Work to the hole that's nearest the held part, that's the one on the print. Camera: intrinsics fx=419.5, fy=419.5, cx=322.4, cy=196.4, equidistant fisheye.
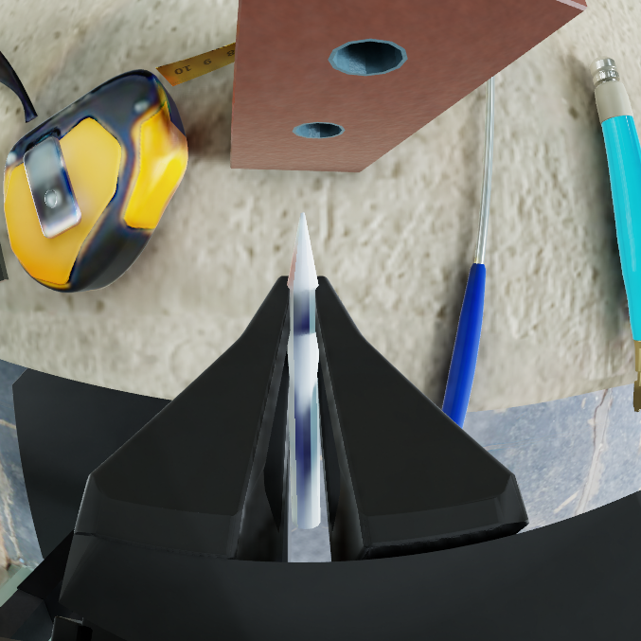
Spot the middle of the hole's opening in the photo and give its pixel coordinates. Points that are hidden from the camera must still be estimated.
(318, 130)
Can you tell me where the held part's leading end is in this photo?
(302, 212)
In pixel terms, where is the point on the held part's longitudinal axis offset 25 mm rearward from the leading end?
(302, 315)
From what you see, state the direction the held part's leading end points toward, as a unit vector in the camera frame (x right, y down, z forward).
[-0.01, -0.99, 0.16]
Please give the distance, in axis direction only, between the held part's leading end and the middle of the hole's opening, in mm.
23
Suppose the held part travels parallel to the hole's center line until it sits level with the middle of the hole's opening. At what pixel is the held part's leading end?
(301, 121)
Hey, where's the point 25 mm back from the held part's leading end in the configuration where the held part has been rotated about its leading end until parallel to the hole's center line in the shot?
(304, 315)
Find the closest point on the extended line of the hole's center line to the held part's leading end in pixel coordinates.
(320, 216)
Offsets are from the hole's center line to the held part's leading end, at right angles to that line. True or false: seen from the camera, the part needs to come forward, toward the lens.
False
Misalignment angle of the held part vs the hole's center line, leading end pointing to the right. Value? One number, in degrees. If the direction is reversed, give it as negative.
0.6
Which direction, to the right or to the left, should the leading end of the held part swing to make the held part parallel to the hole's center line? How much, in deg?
0.6° left
